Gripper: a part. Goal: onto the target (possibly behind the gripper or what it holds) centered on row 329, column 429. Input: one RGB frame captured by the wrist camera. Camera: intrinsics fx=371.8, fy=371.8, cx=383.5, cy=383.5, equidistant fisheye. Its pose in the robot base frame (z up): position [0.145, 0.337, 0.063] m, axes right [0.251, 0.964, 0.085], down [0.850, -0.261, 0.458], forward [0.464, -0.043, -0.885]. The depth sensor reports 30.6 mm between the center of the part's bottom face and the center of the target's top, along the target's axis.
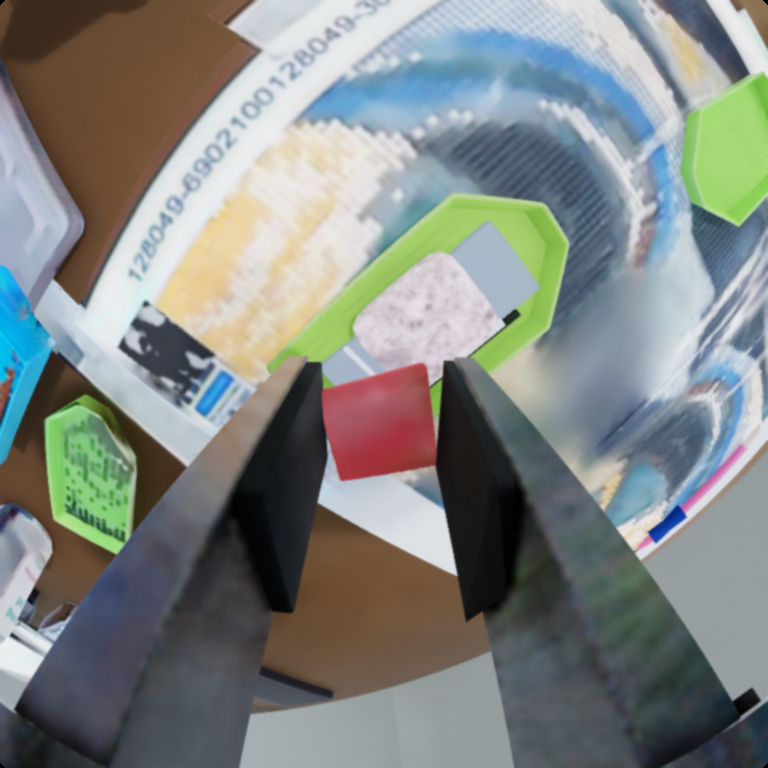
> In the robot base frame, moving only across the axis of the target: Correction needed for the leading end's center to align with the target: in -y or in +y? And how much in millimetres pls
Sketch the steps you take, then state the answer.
Move right ≈ 18.5 mm, along [-0.07, 1.00, 0.00]
Move away from the camera ≈ -4.3 mm, along [1.00, 0.07, 0.00]
y: 18.5 × 1.0 + -4.3 × 0.07 = 18.2 mm
Final answer: +y, 18.2 mm

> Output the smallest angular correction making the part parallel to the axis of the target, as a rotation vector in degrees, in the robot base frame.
[-3, 5, 0]

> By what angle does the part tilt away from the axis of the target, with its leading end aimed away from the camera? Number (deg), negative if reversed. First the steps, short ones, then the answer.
Leading end at (379, 423)
10 mm back along its center line: (379, 449)
If it were straight, that would be at (383, 453)
The difference has a component of 4.2 px towards the camera
At about 4.29 px/mm, that's 4.2 / 4.29 = 1.0 mm
Its rear end leans asin(1.0 / 10) = 6° that way, so its leading end points away from the camera
Final answer: 6

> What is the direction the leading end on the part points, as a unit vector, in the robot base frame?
[0.10, 0.05, -0.99]

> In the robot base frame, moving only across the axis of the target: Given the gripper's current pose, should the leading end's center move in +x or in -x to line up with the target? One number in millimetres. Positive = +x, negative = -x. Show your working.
Move right ≈ 18.5 mm, along [-0.07, 1.00, 0.00]
Move away from the camera ≈ -4.3 mm, along [1.00, 0.07, 0.00]
x: 18.5 × -0.07 + -4.3 × 1.0 = -5.6 mm
Final answer: -5.6

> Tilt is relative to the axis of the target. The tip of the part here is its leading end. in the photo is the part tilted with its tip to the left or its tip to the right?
right

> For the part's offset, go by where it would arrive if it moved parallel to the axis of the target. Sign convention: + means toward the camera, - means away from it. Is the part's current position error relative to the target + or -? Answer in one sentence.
The error is -.

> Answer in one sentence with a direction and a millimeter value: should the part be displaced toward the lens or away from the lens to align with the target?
It should be displaced 4.3 mm toward the lens.

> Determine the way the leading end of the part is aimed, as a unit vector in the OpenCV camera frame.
[-0.01, -0.39, 0.92]

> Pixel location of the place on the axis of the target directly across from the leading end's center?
(459, 378)

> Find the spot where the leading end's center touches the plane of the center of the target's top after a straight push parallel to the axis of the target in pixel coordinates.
(371, 363)
